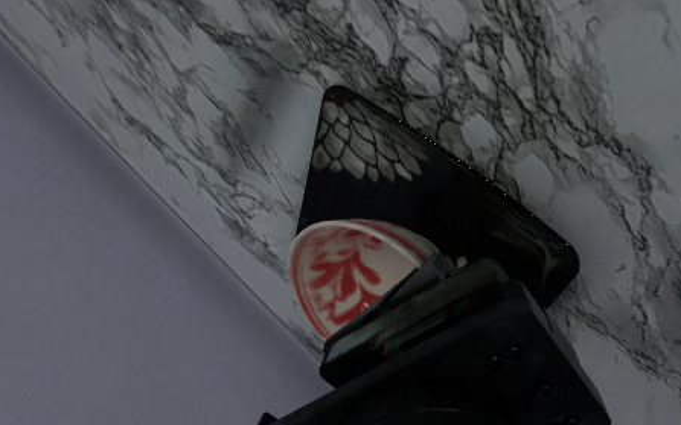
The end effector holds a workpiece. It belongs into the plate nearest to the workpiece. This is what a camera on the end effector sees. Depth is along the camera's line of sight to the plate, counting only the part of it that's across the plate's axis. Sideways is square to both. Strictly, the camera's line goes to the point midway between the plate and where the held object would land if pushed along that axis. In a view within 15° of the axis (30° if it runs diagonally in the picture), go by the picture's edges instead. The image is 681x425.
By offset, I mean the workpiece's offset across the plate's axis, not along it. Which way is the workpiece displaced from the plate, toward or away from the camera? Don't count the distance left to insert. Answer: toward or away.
toward
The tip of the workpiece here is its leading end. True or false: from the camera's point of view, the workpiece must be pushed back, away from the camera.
True
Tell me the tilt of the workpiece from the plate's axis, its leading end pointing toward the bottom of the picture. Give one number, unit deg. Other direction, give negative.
-2
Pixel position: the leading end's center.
(415, 262)
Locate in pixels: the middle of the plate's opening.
(404, 269)
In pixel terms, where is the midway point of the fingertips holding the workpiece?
(435, 268)
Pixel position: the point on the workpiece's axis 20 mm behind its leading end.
(400, 278)
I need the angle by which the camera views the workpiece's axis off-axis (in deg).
46
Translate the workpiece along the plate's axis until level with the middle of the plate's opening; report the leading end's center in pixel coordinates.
(418, 260)
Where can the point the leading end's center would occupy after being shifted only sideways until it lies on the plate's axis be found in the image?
(401, 272)
